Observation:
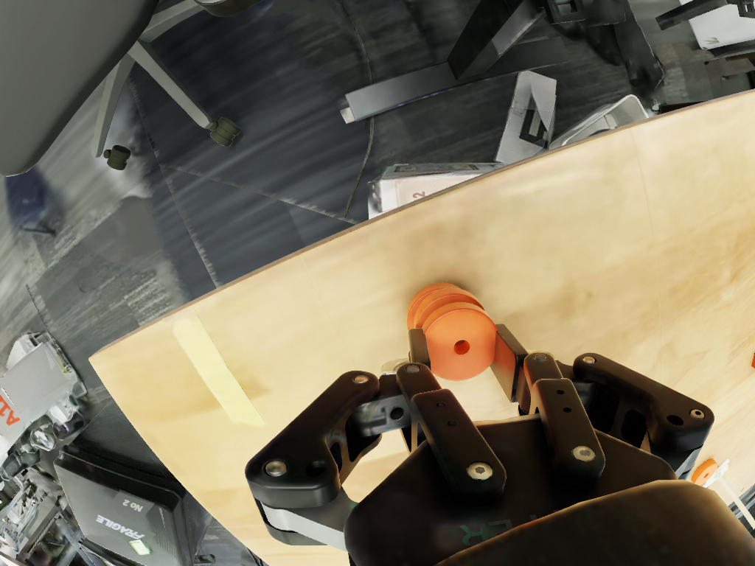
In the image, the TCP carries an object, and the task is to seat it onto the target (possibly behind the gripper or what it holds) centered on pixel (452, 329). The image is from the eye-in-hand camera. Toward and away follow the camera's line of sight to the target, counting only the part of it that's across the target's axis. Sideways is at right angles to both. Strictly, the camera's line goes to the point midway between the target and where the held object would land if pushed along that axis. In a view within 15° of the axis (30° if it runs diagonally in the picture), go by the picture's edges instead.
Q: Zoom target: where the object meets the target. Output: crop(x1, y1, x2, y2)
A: crop(400, 260, 540, 400)
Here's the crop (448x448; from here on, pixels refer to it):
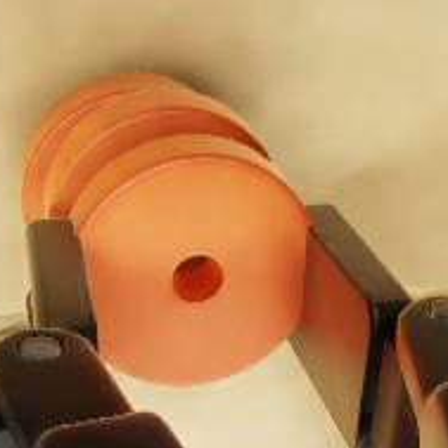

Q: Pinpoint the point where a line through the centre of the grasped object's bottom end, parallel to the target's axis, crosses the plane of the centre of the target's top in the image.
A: (175, 230)

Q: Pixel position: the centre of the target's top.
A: (168, 220)

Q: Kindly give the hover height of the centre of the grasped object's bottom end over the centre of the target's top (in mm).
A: 6.1 mm

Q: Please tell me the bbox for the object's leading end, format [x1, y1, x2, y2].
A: [60, 131, 300, 355]

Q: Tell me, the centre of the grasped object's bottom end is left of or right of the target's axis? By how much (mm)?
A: right, 0.5 mm

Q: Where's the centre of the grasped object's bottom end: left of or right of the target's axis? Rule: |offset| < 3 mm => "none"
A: none

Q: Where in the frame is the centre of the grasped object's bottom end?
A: (183, 248)

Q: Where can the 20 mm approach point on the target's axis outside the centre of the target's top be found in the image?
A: (192, 282)

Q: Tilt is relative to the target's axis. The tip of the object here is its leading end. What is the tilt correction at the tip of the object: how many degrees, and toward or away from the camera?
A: 3° toward the camera

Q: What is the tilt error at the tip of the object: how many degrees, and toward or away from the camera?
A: 3° away from the camera

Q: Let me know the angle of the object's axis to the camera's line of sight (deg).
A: 26 degrees

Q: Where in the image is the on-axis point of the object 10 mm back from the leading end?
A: (195, 277)

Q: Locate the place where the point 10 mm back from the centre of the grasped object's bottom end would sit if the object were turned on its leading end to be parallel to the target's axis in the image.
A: (195, 279)

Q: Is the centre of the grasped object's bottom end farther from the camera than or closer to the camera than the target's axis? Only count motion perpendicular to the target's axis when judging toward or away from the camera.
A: farther

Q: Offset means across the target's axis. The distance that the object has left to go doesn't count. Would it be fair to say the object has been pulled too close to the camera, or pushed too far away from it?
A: pushed

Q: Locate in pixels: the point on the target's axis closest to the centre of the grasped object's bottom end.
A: (174, 238)

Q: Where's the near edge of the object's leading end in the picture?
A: (139, 142)
